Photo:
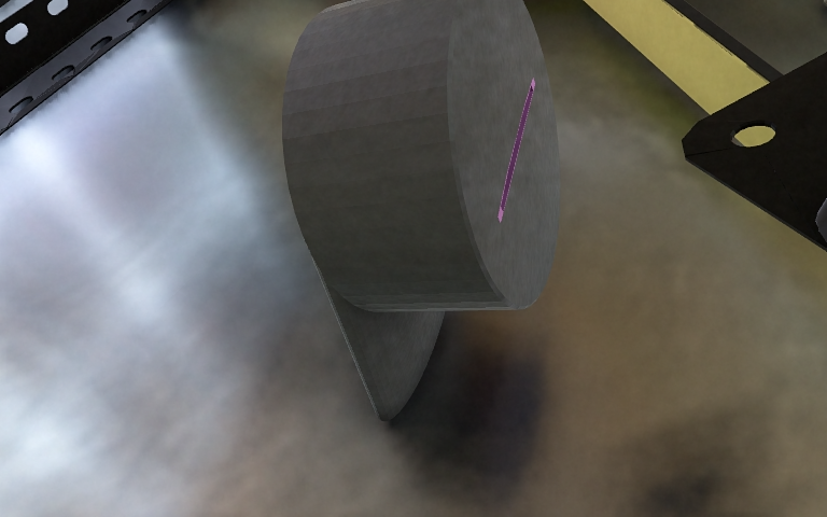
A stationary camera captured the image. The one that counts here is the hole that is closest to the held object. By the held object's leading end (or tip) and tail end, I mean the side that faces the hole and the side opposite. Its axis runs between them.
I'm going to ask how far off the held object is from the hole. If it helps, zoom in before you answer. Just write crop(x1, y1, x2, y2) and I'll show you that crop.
crop(317, 0, 827, 510)
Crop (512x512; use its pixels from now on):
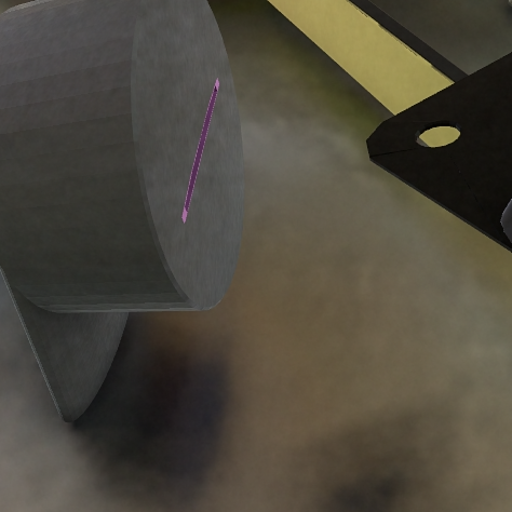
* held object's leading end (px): [365, 141]
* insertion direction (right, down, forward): [-0.89, 0.05, 0.45]
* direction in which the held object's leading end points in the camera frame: [-0.80, -0.03, 0.60]
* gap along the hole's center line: 30 mm
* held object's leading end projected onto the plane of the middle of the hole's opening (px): [199, 161]
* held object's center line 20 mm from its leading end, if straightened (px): [498, 125]
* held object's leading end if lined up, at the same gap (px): [365, 120]

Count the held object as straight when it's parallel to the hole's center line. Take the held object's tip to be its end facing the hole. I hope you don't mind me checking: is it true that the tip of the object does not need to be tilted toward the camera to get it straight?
No

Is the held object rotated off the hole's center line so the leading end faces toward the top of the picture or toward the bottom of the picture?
up

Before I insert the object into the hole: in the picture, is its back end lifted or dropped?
Dropped

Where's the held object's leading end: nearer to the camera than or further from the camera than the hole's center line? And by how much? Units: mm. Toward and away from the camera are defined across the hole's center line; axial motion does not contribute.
nearer, 3 mm
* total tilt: 11.3 degrees
